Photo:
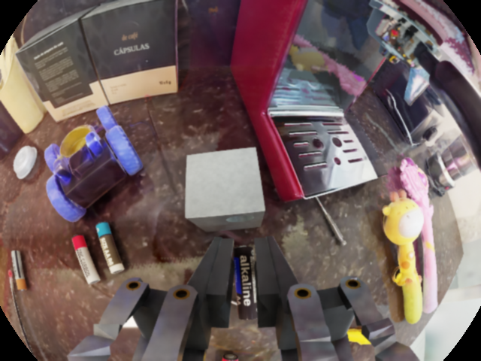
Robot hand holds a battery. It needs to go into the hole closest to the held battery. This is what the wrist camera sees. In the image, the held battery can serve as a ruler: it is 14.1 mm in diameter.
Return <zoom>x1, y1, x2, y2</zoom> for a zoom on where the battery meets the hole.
<zoom>180, 200, 320, 340</zoom>
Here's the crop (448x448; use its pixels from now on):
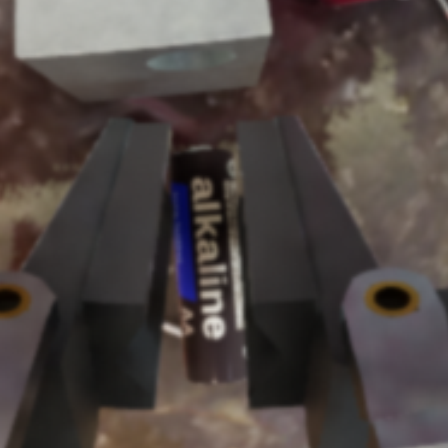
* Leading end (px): (200, 148)
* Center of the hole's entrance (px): (191, 60)
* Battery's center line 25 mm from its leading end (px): (210, 263)
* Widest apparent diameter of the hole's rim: 89 px
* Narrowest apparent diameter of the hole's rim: 19 px
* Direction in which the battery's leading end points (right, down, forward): [-0.08, -0.87, 0.49]
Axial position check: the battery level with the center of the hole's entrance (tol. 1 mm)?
No
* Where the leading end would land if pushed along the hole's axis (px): (192, 60)
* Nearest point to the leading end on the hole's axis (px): (199, 148)
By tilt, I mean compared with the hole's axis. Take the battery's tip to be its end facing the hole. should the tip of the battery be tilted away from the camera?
no
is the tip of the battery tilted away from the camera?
yes
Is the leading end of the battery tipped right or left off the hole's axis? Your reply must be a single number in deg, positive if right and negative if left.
1
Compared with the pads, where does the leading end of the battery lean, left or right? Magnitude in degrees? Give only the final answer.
4° left
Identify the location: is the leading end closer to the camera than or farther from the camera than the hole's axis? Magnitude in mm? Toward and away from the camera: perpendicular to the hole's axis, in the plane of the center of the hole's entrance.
Hard to tell from this view: probably between 5.0 mm closer and 6.0 mm farther. A closer look or another angle would help.
